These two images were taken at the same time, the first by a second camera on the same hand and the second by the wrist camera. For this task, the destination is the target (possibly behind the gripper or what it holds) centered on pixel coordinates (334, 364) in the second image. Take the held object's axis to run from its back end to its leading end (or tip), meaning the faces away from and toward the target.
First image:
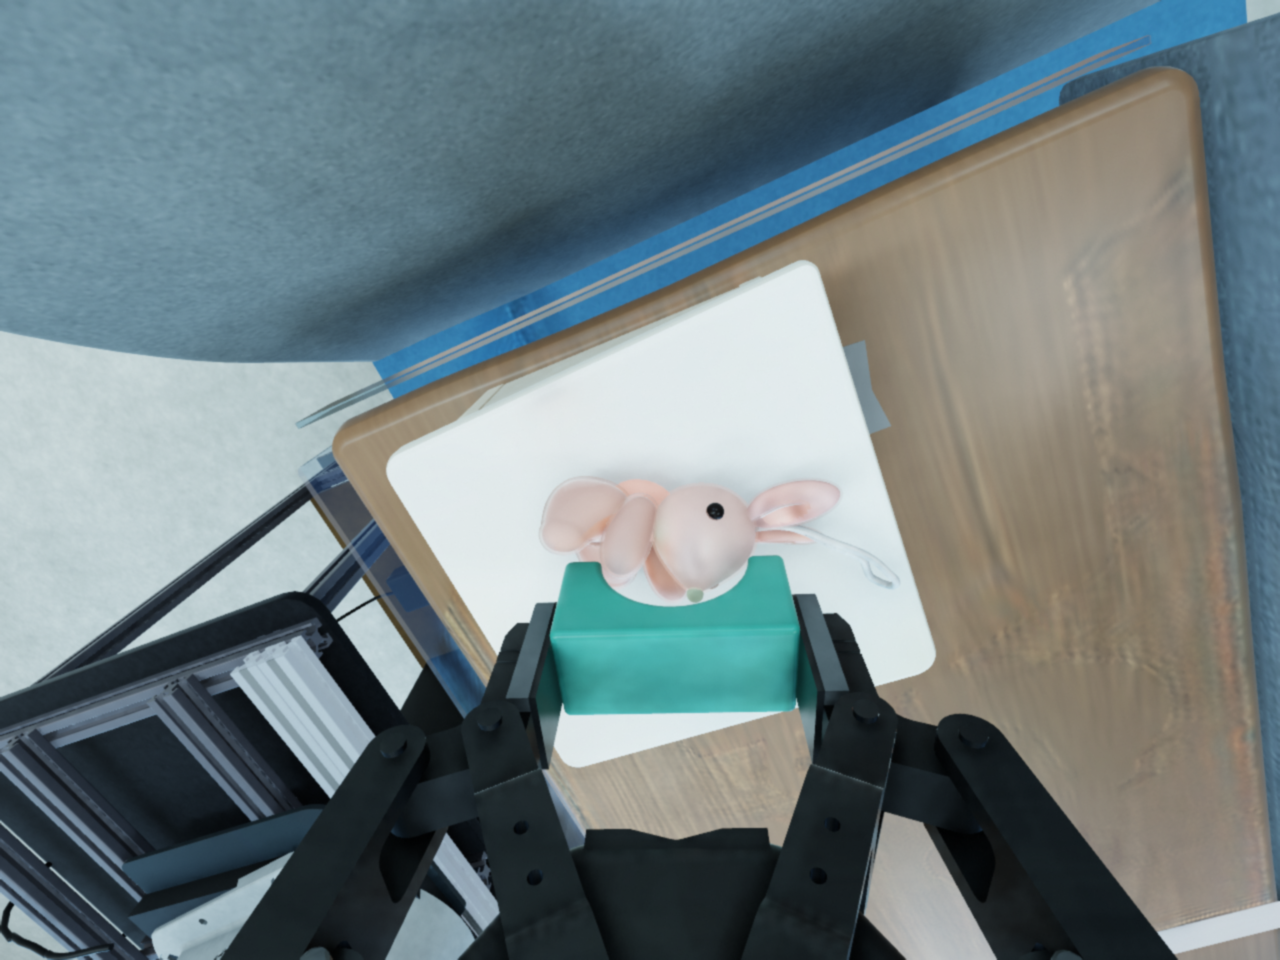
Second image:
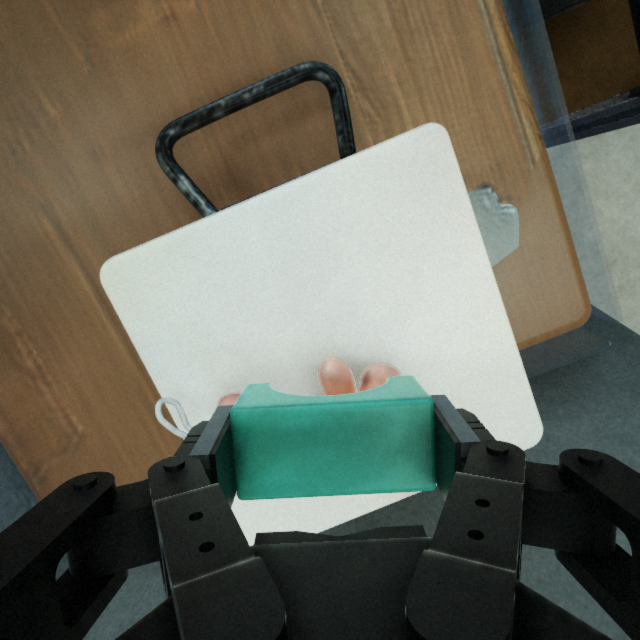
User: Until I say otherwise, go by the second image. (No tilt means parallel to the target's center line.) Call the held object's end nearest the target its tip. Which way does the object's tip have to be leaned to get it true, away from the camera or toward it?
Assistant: Toward
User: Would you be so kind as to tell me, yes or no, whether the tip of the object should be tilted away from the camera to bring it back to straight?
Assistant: No
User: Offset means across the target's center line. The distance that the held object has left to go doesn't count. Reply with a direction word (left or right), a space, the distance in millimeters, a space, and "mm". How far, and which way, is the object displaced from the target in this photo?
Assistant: left 3.0 mm
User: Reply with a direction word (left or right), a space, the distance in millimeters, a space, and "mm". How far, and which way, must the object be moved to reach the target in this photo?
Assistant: right 3.0 mm
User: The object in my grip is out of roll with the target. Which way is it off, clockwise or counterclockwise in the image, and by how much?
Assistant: Clockwise, by 19°.
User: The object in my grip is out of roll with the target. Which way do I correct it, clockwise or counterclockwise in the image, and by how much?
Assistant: Counterclockwise, by 19°.
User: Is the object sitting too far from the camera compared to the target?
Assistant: Yes
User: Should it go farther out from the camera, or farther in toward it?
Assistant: Farther in toward the camera, 8.8 mm.
